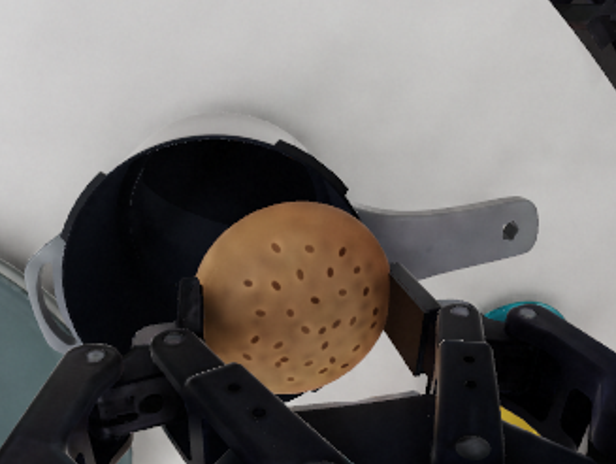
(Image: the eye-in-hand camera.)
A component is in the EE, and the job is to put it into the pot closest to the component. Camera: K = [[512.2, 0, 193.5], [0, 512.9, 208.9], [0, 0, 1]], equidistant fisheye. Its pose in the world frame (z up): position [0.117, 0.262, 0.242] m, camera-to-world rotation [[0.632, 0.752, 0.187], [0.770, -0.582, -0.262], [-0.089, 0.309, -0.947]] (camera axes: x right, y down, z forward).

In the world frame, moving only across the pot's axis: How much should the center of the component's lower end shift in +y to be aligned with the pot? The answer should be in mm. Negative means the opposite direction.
-22.8
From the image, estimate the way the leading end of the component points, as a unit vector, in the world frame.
[-0.04, -0.06, -1.00]
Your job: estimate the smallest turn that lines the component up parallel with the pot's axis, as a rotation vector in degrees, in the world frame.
[3, -2, 0]
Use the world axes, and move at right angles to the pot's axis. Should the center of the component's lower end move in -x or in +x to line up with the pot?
-x
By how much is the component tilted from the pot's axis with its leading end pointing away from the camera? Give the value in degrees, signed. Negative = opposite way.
0
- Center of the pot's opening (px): [215, 294]
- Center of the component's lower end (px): [291, 297]
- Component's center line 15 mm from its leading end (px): [298, 320]
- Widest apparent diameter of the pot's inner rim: 303 px
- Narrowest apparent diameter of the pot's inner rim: 270 px
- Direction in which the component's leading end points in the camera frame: [0.02, -0.30, 0.95]
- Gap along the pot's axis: 9.6 mm
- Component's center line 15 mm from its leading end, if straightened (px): [295, 320]
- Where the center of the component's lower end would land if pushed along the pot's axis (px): [289, 284]
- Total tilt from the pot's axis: 4 deg
